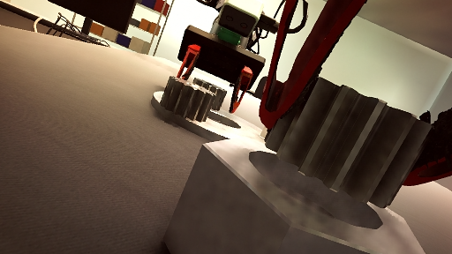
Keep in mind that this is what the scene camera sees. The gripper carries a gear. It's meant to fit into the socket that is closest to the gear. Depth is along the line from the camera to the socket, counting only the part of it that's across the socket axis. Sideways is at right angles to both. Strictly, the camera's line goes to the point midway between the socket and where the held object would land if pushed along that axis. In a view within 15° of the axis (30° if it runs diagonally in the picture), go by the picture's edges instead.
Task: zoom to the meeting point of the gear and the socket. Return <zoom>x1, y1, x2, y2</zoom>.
<zoom>210, 24, 440, 254</zoom>
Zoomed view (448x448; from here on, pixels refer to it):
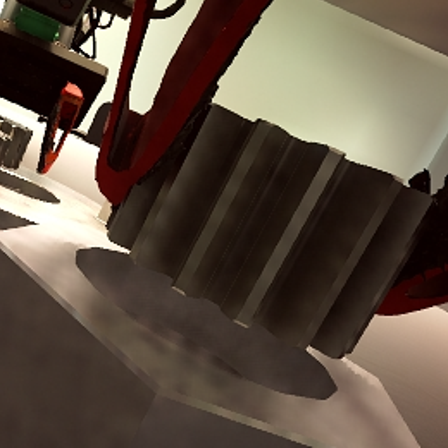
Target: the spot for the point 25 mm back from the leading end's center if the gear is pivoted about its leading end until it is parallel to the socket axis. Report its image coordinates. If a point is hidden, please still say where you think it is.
(289, 148)
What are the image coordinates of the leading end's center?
(218, 283)
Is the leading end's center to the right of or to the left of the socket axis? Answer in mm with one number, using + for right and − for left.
+1
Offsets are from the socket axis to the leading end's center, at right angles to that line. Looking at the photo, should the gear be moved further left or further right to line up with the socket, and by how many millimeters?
Further left, 1 mm
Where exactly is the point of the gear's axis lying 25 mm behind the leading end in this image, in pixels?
(290, 148)
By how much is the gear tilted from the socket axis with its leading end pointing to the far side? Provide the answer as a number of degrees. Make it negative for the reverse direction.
-1
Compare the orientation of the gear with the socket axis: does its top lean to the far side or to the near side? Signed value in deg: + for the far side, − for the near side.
+1
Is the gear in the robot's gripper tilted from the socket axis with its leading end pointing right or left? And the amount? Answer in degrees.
Left, 1 degree
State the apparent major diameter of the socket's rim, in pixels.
294 px
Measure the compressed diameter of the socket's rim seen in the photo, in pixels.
67 px
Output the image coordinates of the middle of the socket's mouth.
(197, 310)
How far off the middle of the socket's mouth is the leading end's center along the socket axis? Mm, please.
5 mm
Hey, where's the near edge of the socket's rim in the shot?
(177, 346)
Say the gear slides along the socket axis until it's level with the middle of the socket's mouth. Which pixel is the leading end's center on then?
(205, 308)
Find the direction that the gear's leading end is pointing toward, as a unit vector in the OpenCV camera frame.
[-0.40, 0.90, 0.18]
